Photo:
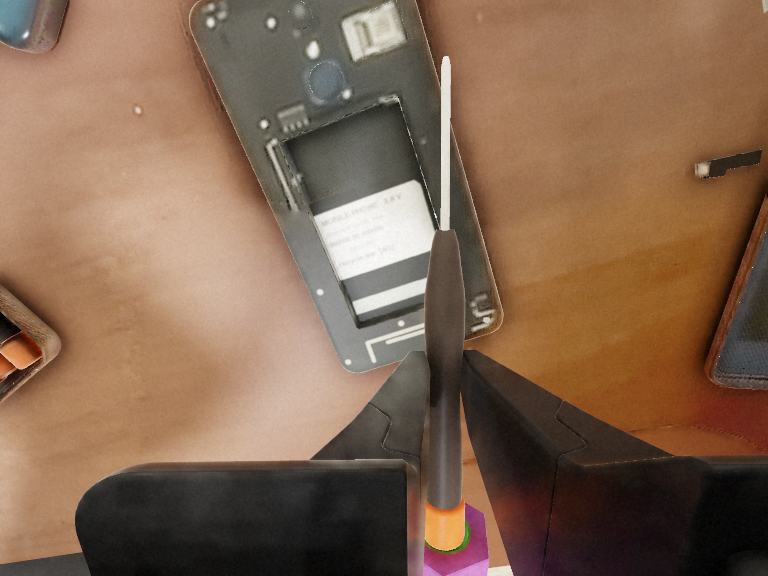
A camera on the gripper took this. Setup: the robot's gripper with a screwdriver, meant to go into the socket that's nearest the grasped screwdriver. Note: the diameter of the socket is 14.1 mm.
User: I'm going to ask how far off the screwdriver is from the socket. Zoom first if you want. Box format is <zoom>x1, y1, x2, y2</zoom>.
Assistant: <zoom>340, 356, 560, 576</zoom>
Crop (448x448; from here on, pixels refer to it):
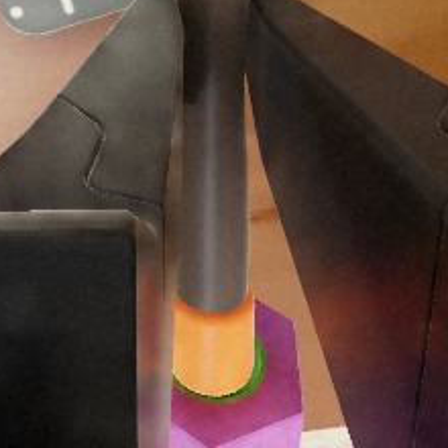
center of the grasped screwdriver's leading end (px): (210, 366)
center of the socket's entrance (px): (210, 351)
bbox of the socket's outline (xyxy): [160, 308, 261, 398]
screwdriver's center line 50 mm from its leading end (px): (212, 22)
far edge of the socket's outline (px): (215, 310)
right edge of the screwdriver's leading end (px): (253, 373)
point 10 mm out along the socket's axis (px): (216, 297)
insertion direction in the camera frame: [-0.03, 0.94, 0.34]
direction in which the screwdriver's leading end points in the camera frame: [0.03, 0.98, 0.20]
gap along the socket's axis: 2.1 mm
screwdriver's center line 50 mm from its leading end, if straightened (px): (245, 50)
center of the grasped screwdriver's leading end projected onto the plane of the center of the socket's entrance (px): (209, 377)
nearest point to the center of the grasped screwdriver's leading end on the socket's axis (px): (211, 340)
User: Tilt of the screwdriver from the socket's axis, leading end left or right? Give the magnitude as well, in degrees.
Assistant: right, 5 deg
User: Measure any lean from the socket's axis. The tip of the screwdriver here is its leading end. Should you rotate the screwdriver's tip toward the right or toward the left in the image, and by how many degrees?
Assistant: Toward the left, 5°
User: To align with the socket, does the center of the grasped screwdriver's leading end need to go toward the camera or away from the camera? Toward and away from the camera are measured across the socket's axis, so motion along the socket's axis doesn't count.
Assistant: away
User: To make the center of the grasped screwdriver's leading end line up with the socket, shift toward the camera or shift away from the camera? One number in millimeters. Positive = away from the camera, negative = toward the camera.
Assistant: +4.1
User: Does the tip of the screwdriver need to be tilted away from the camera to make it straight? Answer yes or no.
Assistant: yes
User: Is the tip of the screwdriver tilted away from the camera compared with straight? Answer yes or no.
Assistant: no
